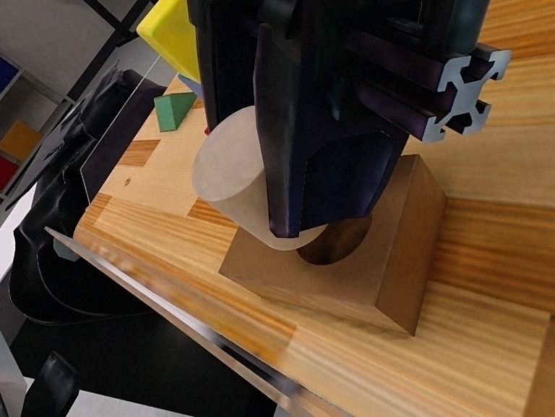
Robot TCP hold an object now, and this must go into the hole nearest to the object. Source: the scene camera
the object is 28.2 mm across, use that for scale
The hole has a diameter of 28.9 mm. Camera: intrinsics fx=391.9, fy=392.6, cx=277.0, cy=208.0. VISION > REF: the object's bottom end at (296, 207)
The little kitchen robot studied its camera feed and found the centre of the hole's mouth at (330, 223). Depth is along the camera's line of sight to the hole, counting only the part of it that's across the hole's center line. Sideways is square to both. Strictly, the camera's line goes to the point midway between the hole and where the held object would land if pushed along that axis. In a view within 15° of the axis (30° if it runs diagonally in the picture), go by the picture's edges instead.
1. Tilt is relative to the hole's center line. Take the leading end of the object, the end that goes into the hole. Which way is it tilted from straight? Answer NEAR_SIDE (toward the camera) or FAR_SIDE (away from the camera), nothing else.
FAR_SIDE
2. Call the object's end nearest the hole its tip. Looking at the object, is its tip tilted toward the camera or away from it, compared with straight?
away
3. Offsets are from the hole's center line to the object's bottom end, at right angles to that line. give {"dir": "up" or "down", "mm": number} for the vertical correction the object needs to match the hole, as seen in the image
{"dir": "up", "mm": 3.3}
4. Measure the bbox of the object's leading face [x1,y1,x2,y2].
[258, 167, 339, 250]
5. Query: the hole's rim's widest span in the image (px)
90 px
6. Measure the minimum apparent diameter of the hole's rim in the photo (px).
65 px
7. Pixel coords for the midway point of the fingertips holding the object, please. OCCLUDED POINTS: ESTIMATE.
(272, 185)
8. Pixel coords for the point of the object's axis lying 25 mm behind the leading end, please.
(244, 161)
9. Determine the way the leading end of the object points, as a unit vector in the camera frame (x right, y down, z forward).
[0.56, 0.46, 0.69]
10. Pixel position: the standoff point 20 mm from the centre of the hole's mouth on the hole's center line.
(294, 190)
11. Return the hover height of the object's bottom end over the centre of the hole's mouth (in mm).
15.0 mm
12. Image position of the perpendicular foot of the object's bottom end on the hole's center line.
(304, 199)
